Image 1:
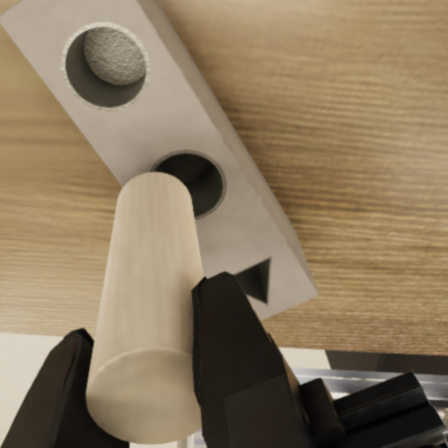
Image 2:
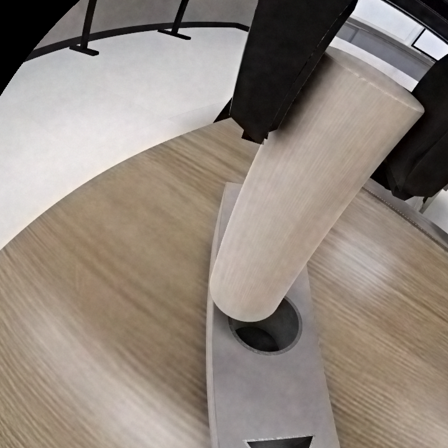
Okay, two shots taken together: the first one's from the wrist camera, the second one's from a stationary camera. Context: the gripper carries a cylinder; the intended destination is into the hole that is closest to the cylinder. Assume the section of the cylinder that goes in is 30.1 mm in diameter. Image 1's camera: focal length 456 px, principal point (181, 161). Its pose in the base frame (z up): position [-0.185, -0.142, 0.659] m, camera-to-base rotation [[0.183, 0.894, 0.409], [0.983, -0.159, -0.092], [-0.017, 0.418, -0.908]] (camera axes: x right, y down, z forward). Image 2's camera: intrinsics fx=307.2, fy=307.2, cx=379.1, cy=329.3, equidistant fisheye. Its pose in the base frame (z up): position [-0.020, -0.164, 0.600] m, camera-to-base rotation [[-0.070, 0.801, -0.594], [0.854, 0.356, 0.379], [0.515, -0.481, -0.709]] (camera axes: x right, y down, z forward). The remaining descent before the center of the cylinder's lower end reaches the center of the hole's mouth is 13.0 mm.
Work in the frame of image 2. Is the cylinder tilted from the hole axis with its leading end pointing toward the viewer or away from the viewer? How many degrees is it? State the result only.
Toward, 1°
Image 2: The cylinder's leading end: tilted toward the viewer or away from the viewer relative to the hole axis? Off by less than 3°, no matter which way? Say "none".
none
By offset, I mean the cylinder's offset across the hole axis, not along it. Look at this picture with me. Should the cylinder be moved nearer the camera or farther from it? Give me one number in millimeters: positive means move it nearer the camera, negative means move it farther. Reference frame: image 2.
+1.0 mm
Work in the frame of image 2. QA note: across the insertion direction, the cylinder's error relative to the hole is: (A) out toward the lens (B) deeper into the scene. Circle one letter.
B
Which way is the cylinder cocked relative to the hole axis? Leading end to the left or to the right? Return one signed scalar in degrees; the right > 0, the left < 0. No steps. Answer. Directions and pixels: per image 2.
-4
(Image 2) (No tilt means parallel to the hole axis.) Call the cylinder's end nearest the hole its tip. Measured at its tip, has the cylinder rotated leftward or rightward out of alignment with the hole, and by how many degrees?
Leftward, 4°
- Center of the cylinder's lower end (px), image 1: (154, 205)
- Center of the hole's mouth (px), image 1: (186, 186)
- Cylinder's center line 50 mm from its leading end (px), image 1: (155, 285)
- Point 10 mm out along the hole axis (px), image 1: (186, 198)
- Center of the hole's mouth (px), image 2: (266, 319)
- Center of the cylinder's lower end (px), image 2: (245, 289)
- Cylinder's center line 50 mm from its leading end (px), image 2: (295, 193)
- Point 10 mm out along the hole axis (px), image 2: (271, 307)
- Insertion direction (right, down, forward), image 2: [-0.52, 0.48, 0.71]
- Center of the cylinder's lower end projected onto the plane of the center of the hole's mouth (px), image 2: (239, 307)
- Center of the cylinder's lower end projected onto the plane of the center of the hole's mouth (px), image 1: (156, 189)
